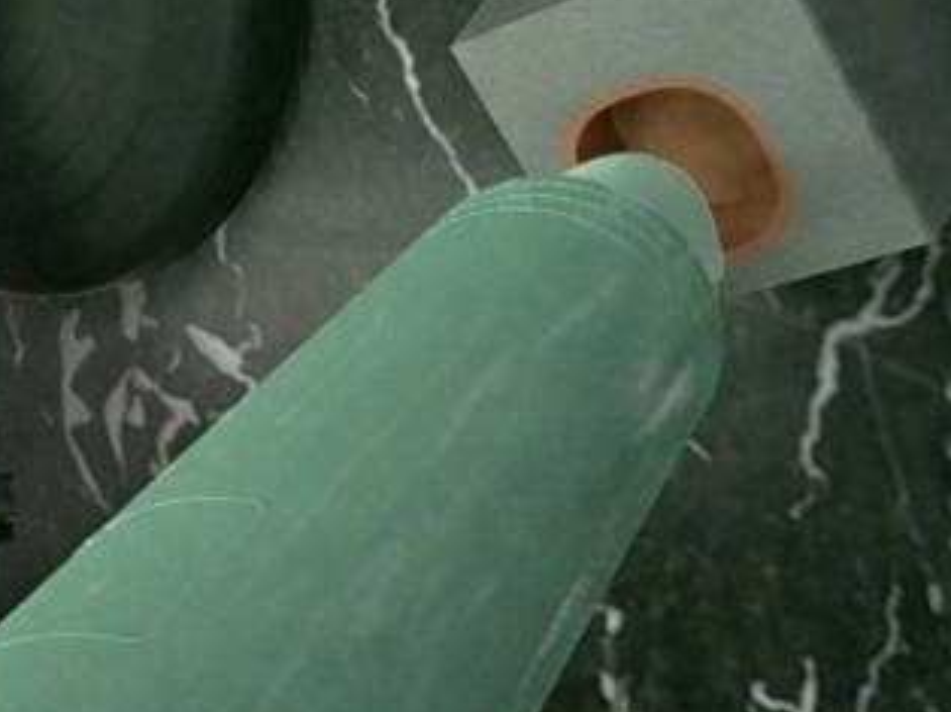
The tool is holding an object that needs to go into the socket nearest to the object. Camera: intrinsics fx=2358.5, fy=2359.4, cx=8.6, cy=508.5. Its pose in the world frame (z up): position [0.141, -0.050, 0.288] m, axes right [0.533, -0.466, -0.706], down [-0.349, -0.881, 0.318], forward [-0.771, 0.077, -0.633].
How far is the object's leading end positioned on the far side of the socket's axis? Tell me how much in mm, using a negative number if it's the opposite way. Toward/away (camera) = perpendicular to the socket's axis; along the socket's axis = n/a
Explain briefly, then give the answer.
Leading end at (639, 227), socket at (675, 176)
Gap along the axis ≈ 13.6 mm
Pushed straight in, it lands at (676, 161)
Its miss has a component of 13.0 px to the near side
Scale that way ≈ 7.22 px/mm
Offset = 13.0 / 7.22 = 1.8 mm
=> -1.8
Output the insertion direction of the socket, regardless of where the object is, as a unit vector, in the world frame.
[0.00, 0.38, -0.92]
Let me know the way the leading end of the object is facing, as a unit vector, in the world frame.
[-0.26, 0.19, -0.95]
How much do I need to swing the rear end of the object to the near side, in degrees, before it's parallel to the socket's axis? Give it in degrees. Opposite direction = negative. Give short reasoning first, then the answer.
Leading end at (639, 227)
50 mm back along its center line: (520, 378)
If it were straight, that would be at (480, 512)
The difference has a component of 117.9 px to the near side
At about 7.53 px/mm, that's 117.9 / 7.53 = 15.7 mm
Its rear end leans asin(15.7 / 50) = 18° that way, so its leading end points to the far side
=> -18
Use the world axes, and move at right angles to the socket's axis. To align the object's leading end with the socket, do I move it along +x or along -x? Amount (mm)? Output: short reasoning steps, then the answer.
Move right ≈ 0.7 mm, along [0.42, -0.84, -0.34]
Move to the far side ≈ 1.8 mm, along [-0.91, -0.39, -0.16]
x: 0.7 × 0.42 + 1.8 × -0.91 = -1.3 mm
=> -x, 1.3 mm
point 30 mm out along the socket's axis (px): (591, 328)
